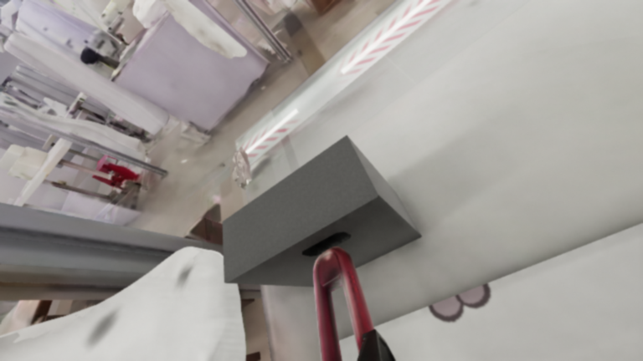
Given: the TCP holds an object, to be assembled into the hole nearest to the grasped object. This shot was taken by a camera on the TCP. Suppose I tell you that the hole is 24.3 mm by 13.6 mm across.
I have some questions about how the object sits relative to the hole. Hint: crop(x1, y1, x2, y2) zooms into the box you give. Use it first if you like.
crop(200, 141, 420, 361)
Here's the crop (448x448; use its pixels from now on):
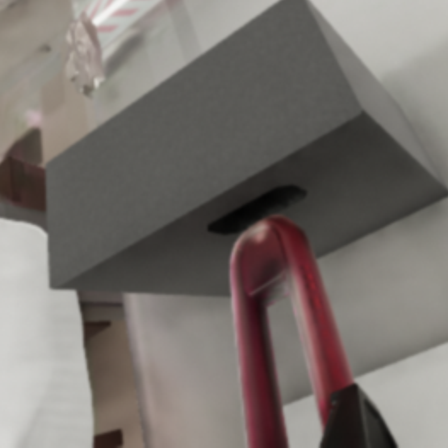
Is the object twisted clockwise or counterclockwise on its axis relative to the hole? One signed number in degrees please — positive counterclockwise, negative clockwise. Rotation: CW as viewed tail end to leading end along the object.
+2
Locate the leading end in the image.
(263, 225)
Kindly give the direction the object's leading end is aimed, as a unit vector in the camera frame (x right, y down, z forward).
[-0.13, -0.57, 0.81]
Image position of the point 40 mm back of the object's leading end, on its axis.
(302, 433)
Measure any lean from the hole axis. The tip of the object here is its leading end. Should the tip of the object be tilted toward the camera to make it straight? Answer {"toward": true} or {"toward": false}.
{"toward": true}
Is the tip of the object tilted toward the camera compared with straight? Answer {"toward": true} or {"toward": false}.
{"toward": false}
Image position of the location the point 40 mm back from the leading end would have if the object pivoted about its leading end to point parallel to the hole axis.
(330, 437)
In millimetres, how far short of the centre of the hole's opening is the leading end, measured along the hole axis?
4 mm
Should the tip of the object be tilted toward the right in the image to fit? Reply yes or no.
no
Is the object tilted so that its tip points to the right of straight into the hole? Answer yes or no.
yes
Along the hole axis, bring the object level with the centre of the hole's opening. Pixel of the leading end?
(258, 210)
